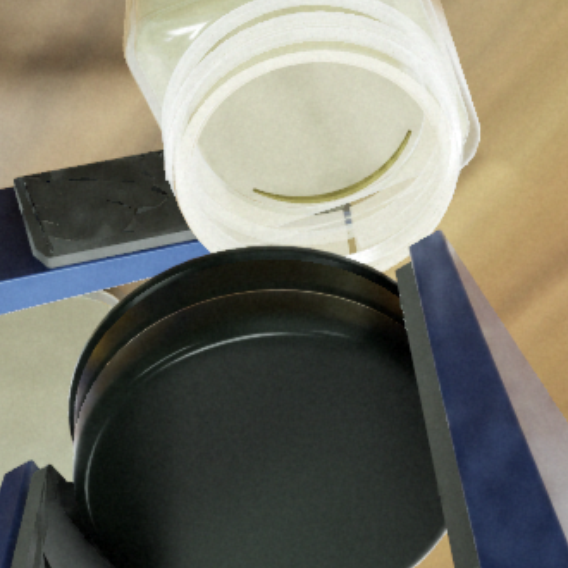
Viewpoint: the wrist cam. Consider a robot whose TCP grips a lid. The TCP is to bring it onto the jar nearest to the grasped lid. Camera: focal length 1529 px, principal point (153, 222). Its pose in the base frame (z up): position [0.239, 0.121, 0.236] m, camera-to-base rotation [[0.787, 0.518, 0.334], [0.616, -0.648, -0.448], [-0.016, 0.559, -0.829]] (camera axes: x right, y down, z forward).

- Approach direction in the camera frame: [0.02, -0.56, 0.83]
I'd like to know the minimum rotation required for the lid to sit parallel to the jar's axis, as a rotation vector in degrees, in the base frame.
[3, -1, 0]
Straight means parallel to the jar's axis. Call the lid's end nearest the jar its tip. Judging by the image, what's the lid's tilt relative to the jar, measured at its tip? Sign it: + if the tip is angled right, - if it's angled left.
-2°
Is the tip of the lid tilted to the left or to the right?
The tip is tilted to the left.
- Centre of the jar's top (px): (315, 175)
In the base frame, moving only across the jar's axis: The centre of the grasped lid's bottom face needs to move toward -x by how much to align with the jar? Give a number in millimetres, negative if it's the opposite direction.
-3
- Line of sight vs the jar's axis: 33 degrees
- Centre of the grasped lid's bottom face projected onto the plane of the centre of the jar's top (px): (249, 213)
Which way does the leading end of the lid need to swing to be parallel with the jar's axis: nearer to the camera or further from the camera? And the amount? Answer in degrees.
1 degree nearer
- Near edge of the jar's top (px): (304, 47)
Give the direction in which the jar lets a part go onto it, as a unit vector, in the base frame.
[0.00, 0.00, -1.00]
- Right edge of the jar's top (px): (461, 160)
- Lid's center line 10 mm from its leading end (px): (270, 467)
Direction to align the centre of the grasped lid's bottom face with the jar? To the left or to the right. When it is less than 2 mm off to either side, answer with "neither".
Right
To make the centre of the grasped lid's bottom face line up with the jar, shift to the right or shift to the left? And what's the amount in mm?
9 mm right
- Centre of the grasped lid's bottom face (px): (262, 404)
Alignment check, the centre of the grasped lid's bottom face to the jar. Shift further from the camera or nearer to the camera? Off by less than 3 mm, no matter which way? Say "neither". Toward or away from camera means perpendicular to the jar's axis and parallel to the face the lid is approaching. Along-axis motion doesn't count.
Nearer
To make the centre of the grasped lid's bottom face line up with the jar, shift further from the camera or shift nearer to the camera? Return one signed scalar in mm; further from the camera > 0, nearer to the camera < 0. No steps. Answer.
-5
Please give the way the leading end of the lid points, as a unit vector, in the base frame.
[-0.01, -0.05, -1.00]
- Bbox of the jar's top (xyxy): [174, 49, 459, 289]
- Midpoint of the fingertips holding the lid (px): (281, 455)
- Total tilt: 3 degrees
